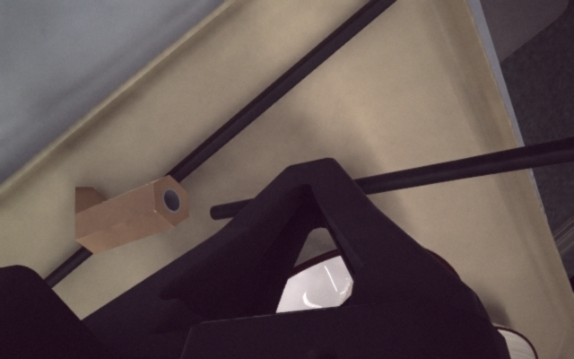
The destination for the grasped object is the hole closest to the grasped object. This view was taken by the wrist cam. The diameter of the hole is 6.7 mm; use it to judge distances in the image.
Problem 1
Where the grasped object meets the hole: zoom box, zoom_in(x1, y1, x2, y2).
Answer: zoom_in(140, 180, 270, 310)
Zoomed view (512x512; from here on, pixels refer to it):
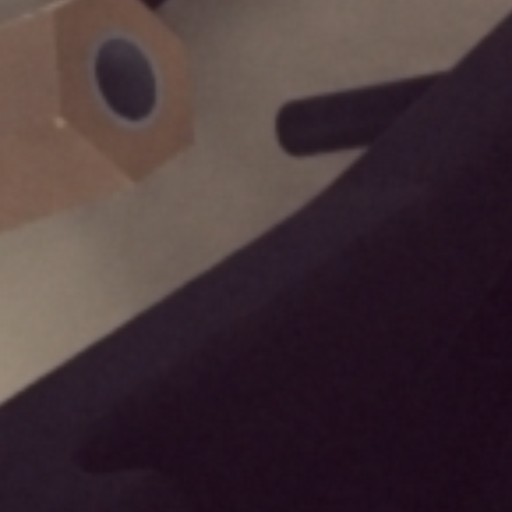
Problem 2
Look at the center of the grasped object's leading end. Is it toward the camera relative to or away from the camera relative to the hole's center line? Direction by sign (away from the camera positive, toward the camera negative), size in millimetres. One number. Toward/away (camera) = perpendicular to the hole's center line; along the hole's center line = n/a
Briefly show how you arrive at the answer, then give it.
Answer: Leading end at (283,131), hole at (126,79)
Gap along the axis ≈ 14.4 mm
Pushed straight in, it lands at (137,181)
Its miss has a component of 24.0 px toward the camera
Scale that way ≈ 8.6 px/mm
Offset = 24.0 / 8.6 = 2.8 mm
So: -2.8
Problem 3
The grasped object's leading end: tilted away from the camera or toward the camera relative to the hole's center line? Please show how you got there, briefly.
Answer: Leading end at (283,131)
10 mm back along its center line: (408,108)
If it were straight, that would be at (393,93)
The difference has a component of 10.7 px away from the camera
At about 7.51 px/mm, that's 10.7 / 7.51 = 1.4 mm
Its back end leans asin(1.4 / 10) = 8° that way, so its leading end points toward the camera
So: Toward
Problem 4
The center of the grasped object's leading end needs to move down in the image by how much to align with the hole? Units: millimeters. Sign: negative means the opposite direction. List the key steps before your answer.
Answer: Leading end at (283,131), hole at (126,79)
Gap along the axis ≈ 14.4 mm
Pushed straight in, it lands at (137,181)
Its miss has a component of 99.9 px down in the image
Scale that way ≈ 12.99 px/mm
Offset = 99.9 / 12.99 = 7.7 mm
So: -7.7
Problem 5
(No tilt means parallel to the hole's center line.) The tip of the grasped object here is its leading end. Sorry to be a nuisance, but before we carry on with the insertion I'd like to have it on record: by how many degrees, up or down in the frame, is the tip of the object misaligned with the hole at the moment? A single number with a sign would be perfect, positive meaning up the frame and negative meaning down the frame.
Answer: +8°
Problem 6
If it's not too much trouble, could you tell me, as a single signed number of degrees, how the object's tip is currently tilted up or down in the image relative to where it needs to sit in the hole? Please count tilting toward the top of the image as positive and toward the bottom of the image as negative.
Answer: +8°
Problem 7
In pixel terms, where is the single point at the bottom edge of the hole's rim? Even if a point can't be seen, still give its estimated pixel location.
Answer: (141,119)
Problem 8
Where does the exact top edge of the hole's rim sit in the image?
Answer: (111,38)
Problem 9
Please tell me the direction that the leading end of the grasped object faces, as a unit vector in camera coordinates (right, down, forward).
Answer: [-0.94, 0.18, 0.29]
